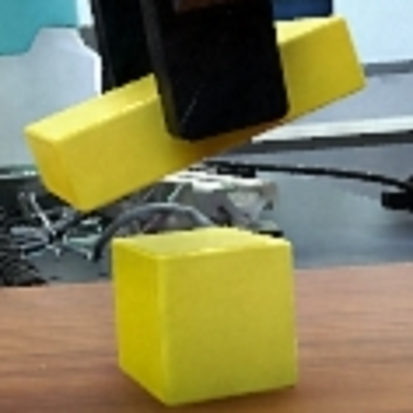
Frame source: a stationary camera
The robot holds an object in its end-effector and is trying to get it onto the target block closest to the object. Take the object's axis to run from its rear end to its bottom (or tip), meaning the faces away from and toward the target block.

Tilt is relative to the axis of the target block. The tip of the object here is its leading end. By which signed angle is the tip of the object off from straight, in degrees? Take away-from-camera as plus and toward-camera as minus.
+11.9°
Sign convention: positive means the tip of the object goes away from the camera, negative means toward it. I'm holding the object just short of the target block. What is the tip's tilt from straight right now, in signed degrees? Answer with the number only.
11.9
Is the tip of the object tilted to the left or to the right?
The tip is tilted to the right.
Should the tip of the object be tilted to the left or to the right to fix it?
The tip should be tilted to the left.
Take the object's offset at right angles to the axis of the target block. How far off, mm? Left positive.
-1.7 mm
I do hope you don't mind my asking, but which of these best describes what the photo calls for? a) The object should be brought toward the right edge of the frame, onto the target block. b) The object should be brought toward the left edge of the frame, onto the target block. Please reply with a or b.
b
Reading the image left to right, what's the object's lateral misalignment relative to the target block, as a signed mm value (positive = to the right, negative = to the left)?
+1.7 mm
